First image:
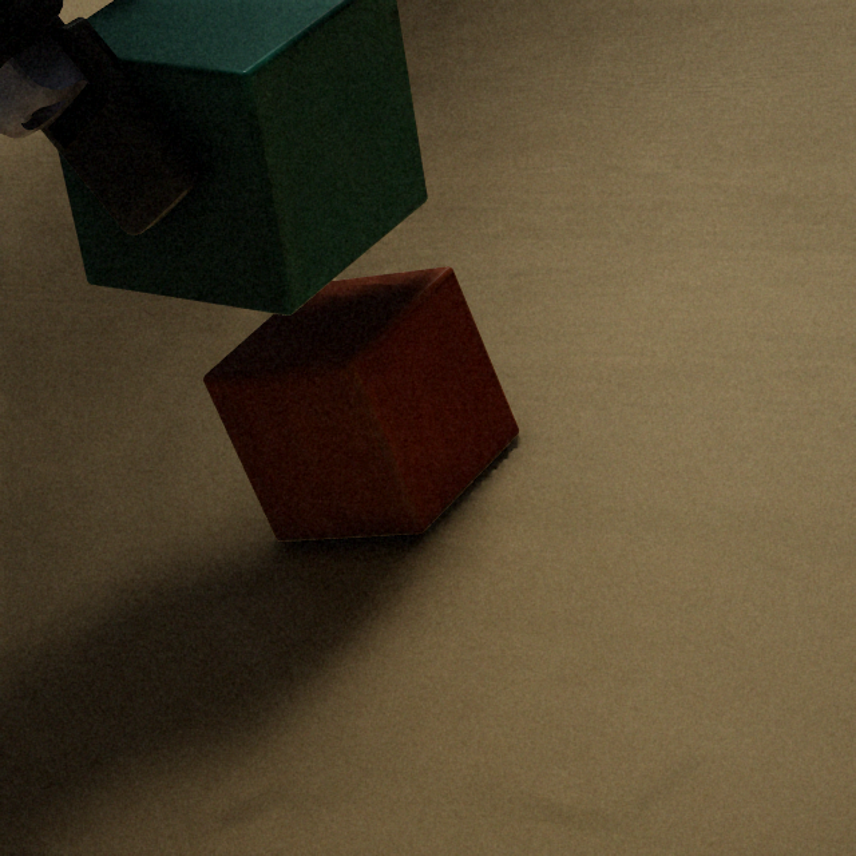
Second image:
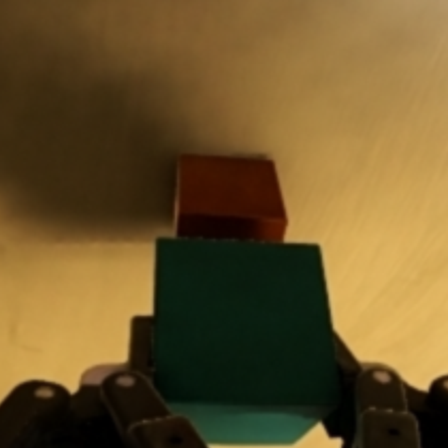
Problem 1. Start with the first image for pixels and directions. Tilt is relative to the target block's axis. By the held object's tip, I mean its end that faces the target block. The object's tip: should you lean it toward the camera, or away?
toward
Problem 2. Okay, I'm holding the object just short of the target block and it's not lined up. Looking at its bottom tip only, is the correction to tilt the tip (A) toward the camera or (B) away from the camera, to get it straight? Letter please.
A
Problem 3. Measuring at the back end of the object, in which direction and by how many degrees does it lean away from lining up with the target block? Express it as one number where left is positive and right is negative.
-11°
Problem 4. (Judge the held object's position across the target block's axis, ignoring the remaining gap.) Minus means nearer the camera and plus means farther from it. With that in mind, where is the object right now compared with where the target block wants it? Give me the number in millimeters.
+4.1 mm
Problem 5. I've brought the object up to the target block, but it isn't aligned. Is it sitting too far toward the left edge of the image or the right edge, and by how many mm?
The left edge, 6.0 mm
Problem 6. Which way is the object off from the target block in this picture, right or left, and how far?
Left, 6.0 mm
